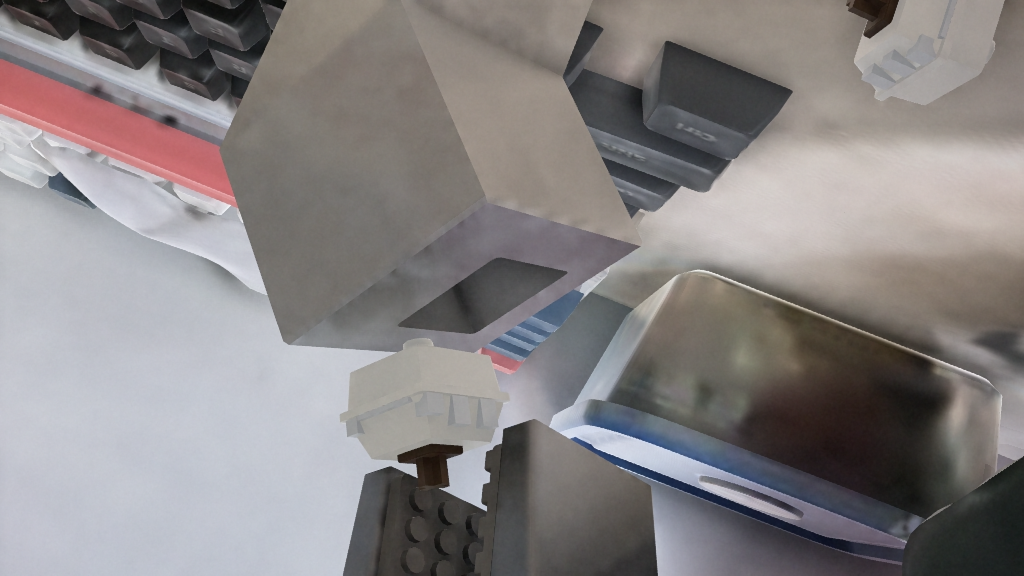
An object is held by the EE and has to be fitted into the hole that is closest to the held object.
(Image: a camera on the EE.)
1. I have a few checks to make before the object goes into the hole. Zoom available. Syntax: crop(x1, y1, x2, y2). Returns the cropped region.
crop(140, 96, 620, 576)
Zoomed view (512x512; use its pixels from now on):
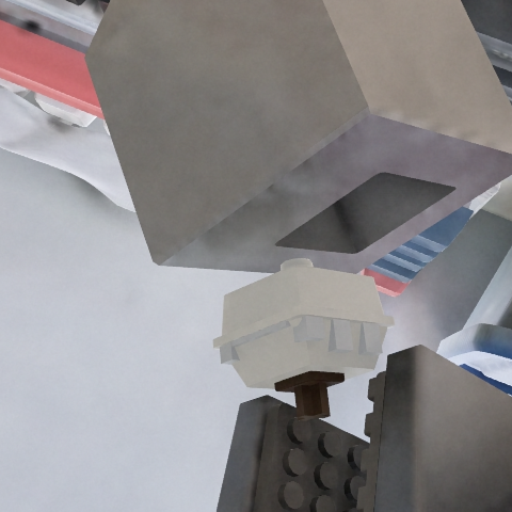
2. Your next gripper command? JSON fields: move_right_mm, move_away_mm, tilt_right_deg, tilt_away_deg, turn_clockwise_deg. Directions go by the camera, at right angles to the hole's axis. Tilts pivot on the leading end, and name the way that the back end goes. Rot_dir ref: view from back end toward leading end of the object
{"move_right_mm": 9.8, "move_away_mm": 0.4, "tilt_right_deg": 14, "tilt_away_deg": -1, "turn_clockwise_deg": 7}
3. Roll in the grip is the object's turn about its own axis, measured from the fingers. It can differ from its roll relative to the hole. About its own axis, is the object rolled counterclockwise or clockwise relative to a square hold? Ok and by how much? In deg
1 degree counterclockwise
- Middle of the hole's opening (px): (367, 216)
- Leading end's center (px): (296, 262)
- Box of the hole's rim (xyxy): [271, 171, 458, 254]
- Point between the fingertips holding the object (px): (388, 438)
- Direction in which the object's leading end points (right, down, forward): [-0.14, -0.93, 0.33]
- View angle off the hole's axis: 70 degrees
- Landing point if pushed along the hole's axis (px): (289, 245)
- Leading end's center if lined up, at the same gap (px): (374, 232)
